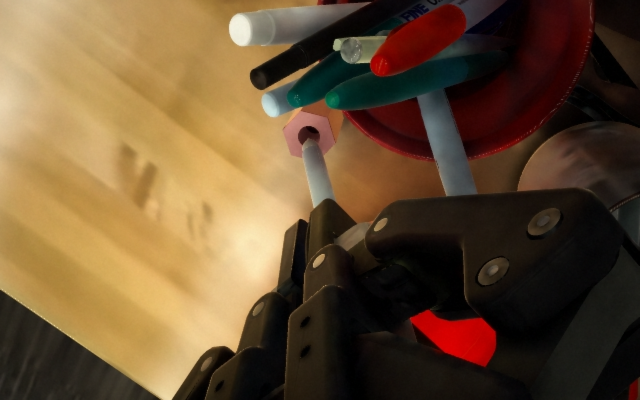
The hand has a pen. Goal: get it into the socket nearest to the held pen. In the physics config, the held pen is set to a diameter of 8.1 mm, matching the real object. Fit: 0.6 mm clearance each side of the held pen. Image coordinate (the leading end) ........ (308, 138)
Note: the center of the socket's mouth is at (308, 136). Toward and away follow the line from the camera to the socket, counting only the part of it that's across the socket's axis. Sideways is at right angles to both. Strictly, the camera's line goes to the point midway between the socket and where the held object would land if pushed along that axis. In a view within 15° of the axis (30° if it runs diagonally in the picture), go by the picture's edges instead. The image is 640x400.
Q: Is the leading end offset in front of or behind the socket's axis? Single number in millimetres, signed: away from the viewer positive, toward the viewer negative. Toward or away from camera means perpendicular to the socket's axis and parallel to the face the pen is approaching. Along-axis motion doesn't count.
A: 0

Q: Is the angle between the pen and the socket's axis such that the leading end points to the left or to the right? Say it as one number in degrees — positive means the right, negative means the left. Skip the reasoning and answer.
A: -18

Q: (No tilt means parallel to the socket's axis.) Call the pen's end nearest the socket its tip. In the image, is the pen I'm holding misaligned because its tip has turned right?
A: No

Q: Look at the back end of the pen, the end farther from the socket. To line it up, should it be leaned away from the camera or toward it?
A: Toward it

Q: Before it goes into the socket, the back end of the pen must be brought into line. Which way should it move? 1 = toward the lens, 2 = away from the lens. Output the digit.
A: 1

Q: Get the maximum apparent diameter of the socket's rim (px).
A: 22 px

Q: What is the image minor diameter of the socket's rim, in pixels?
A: 21 px

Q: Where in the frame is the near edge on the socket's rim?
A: (313, 127)

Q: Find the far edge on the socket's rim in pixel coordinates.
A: (304, 146)

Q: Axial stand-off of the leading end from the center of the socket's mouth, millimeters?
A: 1 mm

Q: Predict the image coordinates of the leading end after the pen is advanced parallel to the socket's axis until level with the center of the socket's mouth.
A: (308, 137)

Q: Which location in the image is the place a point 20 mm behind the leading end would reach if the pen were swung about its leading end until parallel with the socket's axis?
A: (301, 152)

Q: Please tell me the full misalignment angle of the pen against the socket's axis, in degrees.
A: 18°
